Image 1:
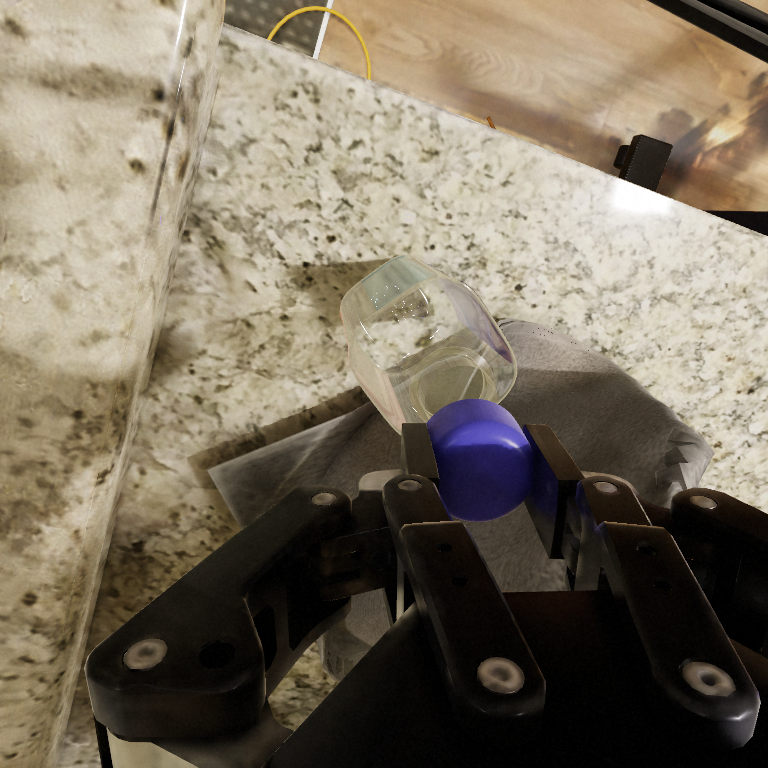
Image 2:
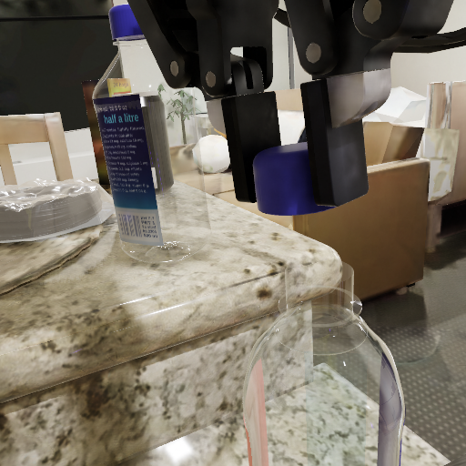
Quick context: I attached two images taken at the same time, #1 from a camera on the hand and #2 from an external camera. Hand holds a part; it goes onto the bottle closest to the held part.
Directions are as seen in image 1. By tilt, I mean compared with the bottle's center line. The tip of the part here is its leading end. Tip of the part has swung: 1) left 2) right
2

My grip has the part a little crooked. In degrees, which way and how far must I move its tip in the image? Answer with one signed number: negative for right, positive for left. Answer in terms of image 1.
4°

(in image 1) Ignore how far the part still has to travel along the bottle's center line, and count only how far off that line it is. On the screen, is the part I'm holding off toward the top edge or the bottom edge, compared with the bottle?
bottom

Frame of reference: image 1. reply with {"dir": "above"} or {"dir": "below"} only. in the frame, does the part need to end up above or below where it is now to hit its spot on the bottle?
{"dir": "above"}

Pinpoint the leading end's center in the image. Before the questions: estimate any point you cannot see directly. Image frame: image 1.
(470, 447)

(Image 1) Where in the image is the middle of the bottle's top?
(461, 401)

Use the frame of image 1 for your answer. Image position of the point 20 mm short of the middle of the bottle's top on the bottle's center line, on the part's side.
(475, 422)

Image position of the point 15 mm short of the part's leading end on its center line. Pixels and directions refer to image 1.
(479, 470)

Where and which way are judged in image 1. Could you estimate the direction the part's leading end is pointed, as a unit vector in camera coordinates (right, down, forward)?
[-0.03, -0.32, 0.95]

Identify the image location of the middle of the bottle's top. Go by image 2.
(318, 270)

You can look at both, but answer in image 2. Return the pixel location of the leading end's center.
(301, 203)

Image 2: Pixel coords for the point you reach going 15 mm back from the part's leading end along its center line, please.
(297, 161)

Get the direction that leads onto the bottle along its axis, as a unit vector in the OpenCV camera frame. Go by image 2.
[0.08, 0.95, 0.32]

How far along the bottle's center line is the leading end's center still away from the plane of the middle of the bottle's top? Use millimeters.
27 mm

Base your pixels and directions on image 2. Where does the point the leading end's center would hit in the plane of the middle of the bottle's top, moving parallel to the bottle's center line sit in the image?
(303, 272)

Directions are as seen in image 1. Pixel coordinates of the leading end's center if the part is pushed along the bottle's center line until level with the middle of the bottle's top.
(451, 415)

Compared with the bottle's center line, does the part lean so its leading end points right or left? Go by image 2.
Right

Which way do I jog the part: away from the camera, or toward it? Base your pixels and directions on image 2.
away

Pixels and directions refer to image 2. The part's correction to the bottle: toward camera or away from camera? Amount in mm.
Away from camera, 2 mm.
